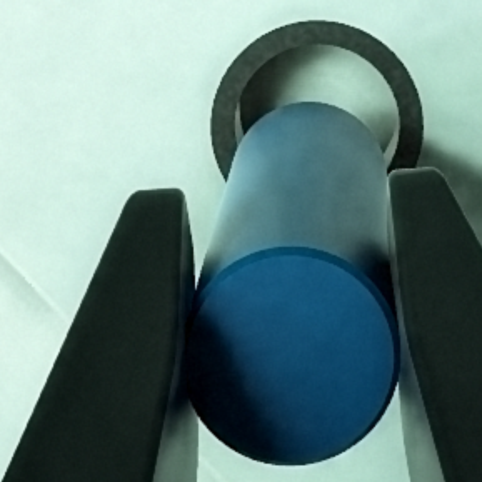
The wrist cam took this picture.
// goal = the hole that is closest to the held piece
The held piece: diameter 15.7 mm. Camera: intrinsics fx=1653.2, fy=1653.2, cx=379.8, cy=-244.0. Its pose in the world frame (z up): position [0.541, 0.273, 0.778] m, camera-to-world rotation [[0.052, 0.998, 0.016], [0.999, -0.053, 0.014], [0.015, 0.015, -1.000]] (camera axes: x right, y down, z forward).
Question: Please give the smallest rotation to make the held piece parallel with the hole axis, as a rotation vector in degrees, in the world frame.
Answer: [0, 1, 0]

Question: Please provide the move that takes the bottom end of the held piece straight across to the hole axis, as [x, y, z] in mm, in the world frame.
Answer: [-4.0, 0.9, 0.0]

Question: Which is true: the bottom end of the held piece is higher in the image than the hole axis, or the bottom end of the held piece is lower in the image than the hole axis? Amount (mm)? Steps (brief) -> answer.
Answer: Leading end at [309, 178], hole at [317, 126]
Gap along the axis ≈ 4.9 mm
Pushed straight in, it lands at [310, 165]
Its miss has a component of 39.2 px down in the image
Scale that way ≈ 9.61 px/mm
Offset = 39.2 / 9.61 = 4.1 mm
Answer: lower, 4.1 mm

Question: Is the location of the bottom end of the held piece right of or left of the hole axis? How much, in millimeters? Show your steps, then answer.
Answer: Leading end at [309, 178], hole at [317, 126]
Gap along the axis ≈ 4.9 mm
Pushed straight in, it lands at [310, 165]
Its miss has a component of 6.5 px left
Scale that way ≈ 9.65 px/mm
Offset = 6.5 / 9.65 = 0.7 mm
Answer: left, 0.7 mm

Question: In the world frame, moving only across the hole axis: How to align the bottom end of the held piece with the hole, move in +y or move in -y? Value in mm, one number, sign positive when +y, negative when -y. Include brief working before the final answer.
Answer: Move right ≈ 0.7 mm, along [0.05, 1.00, 0.00]
Move down in the image ≈ -4.1 mm, along [1.00, -0.05, 0.00]
y: 0.7 × 1.0 + -4.1 × -0.05 = 0.9 mm
Answer: 0.9

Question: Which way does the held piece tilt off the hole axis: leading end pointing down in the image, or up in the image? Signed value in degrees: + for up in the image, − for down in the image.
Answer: -1

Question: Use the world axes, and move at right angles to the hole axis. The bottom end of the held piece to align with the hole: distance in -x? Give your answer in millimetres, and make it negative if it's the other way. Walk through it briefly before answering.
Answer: Move right ≈ 0.7 mm, along [0.05, 1.00, 0.00]
Move down in the image ≈ -4.1 mm, along [1.00, -0.05, 0.00]
x: 0.7 × 0.05 + -4.1 × 1.0 = -4.1 mm
Answer: 4.1

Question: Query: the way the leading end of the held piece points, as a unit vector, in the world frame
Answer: [0.01, 0.00, -1.00]
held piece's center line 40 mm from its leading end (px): [295, 315]
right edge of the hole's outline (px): [400, 126]
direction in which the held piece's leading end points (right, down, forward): [-0.02, -0.01, 1.00]
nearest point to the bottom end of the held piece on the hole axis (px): [315, 138]
